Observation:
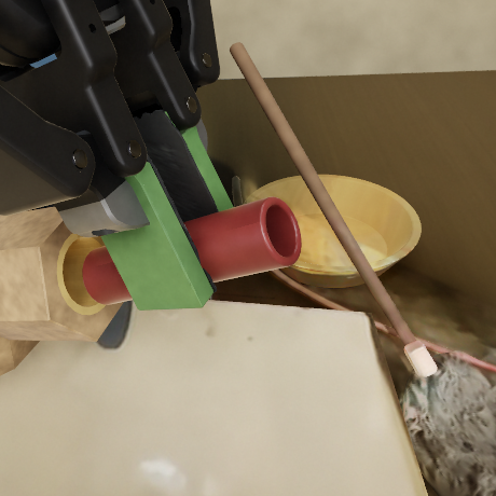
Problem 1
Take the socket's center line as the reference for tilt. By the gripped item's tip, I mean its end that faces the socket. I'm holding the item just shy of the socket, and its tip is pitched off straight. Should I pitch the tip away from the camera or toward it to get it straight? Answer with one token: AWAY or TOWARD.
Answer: TOWARD
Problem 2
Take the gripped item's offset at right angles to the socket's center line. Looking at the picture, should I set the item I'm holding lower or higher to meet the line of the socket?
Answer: higher
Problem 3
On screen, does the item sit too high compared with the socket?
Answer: No
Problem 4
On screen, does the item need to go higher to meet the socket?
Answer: Yes
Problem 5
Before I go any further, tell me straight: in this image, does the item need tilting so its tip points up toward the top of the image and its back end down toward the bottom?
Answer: Yes
